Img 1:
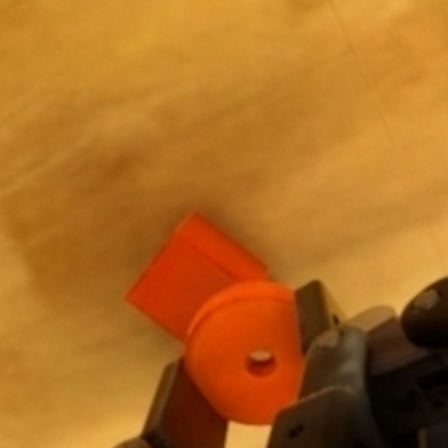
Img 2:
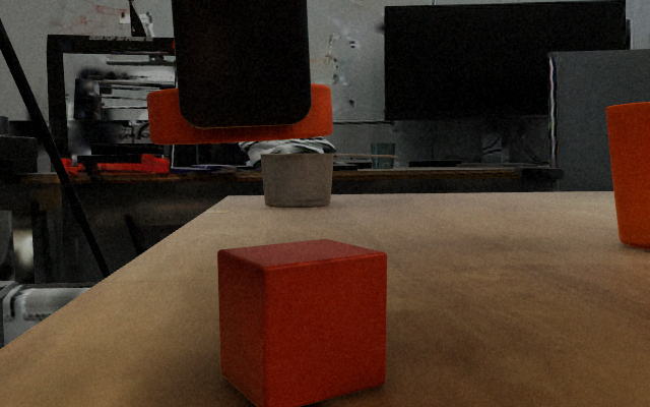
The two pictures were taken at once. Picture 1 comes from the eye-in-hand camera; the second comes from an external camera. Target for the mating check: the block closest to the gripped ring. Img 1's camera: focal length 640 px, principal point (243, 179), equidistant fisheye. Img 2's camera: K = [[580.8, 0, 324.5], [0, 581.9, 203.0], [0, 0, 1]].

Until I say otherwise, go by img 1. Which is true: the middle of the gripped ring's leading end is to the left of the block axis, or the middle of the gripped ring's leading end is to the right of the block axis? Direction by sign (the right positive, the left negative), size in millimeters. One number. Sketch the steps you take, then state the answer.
Leading end at (259, 347), block at (191, 299)
Gap along the axis ≈ 26.3 mm
Pushed straight on, it lands at (266, 310)
Its miss has a component of 74.3 px to the right
Scale that way ≈ 3.36 px/mm
Offset = 74.3 / 3.36 = 22.1 mm
Answer: 22.1
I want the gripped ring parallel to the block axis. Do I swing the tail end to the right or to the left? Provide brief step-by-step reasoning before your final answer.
Leading end at (259, 347)
10 mm back along its center line: (258, 364)
If it were straight, that would be at (255, 364)
The difference has a component of 2.9 px to the right
At about 4.08 px/mm, that's 2.9 / 4.08 = 0.7 mm
Its tail end leans asin(0.7 / 10) = 4° that way, so its leading end points to the left
Answer: left
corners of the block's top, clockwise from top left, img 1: (175, 230), (263, 298), (207, 363), (122, 299)
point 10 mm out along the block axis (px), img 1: (185, 311)
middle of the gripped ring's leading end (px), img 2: (243, 139)
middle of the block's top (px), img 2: (300, 250)
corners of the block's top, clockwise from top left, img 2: (215, 248), (327, 238), (389, 251), (264, 266)
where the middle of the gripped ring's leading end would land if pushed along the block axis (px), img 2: (246, 265)
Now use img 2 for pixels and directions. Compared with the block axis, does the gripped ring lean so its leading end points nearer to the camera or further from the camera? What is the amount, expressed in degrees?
further, 3 degrees
